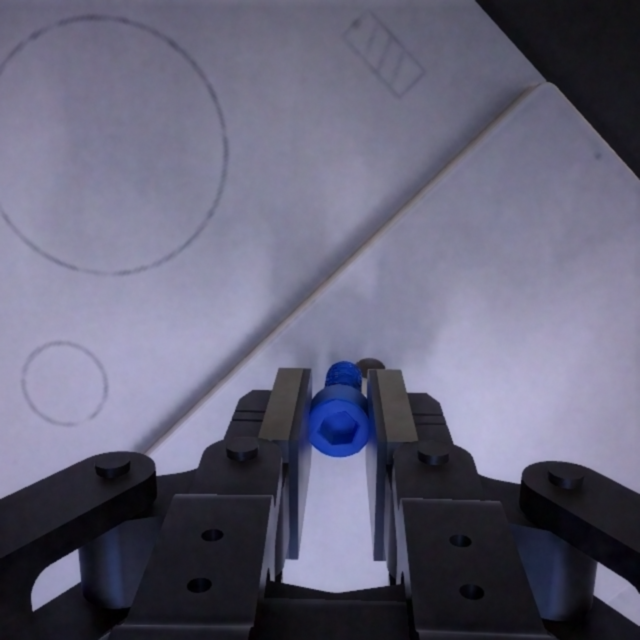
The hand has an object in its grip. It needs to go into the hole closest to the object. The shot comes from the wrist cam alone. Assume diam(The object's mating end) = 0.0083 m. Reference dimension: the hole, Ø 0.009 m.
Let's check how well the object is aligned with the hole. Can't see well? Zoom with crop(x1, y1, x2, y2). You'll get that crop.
crop(290, 300, 450, 460)
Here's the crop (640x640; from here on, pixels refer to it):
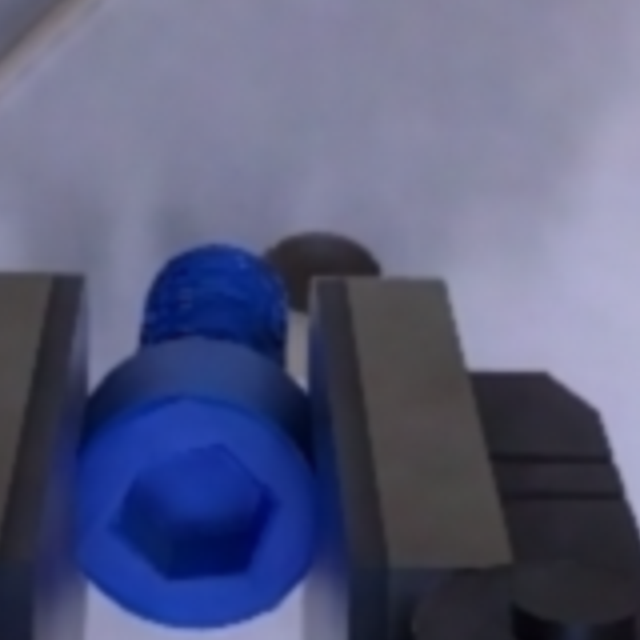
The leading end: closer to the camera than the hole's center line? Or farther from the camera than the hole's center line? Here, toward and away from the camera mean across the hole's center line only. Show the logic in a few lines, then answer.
Leading end at [217, 308], hole at [317, 306]
Gap along the axis ≈ 4.6 mm
Pushed straight in, it lands at [219, 287]
Its miss has a component of 12.4 px closer to the camera
Scale that way ≈ 16.19 px/mm
Offset = 12.4 / 16.19 = 0.8 mm
Answer: closer
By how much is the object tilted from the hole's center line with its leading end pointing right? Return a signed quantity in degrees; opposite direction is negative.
0
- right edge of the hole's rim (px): [393, 312]
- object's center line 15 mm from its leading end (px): [204, 411]
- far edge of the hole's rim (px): [312, 379]
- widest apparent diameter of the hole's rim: 151 px
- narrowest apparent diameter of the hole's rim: 144 px
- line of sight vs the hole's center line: 16 degrees
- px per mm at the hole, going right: 16.8
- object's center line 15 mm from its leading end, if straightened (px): [207, 384]
